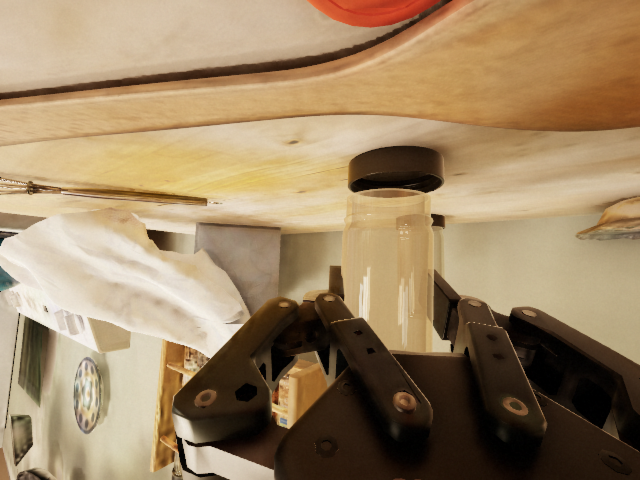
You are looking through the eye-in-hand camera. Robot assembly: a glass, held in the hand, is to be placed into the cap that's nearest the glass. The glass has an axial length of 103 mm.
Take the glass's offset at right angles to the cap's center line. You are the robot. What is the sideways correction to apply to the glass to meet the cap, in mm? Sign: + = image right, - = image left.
+3.5 mm

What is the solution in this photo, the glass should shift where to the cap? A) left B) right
B

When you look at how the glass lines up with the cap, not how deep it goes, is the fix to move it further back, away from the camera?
No

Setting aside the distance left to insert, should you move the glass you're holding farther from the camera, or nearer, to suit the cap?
Nearer
